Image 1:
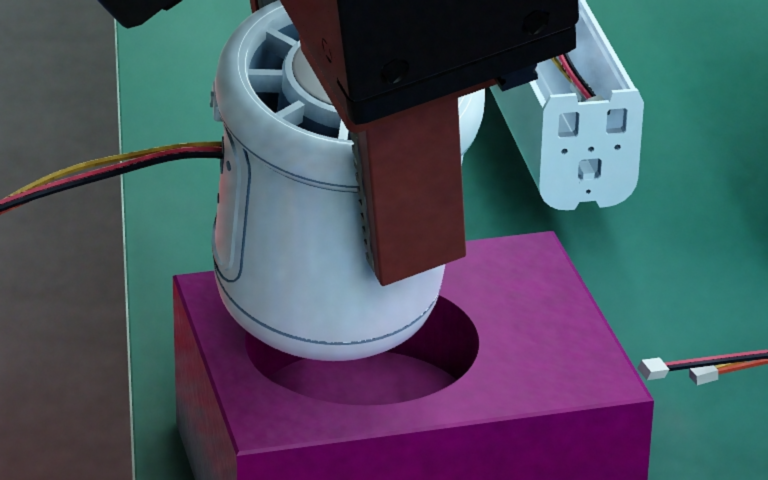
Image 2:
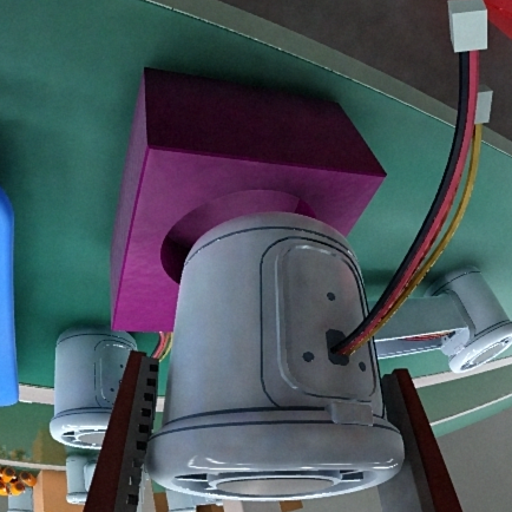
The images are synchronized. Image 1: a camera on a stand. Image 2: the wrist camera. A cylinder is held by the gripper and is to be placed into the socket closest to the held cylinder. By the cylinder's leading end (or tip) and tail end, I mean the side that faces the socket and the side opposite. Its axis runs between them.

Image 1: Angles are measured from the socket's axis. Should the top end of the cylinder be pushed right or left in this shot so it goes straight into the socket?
Left.
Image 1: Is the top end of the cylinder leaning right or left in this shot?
Right.
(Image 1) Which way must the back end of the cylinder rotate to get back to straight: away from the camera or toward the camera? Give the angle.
Away from the camera, 12°
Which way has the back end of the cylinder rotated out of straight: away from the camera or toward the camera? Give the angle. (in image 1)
Toward the camera, 12°
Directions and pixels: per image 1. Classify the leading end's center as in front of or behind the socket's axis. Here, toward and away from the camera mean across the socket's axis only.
Behind
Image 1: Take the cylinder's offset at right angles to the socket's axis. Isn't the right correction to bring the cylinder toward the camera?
Yes
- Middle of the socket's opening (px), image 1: (362, 339)
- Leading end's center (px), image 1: (325, 287)
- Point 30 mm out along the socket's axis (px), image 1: (364, 225)
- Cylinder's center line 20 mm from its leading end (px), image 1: (333, 222)
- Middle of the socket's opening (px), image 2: (241, 249)
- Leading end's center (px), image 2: (270, 266)
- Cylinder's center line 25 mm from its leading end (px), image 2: (272, 340)
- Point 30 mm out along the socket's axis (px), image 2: (263, 330)
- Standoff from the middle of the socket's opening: 13 mm
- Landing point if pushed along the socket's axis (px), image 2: (260, 234)
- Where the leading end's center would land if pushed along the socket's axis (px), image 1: (325, 334)
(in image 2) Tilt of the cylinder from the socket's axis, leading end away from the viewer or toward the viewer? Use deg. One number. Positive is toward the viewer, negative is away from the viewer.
-5
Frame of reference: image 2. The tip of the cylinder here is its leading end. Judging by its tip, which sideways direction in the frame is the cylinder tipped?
Right
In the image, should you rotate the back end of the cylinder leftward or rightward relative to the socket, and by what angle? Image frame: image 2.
Rightward, 12°
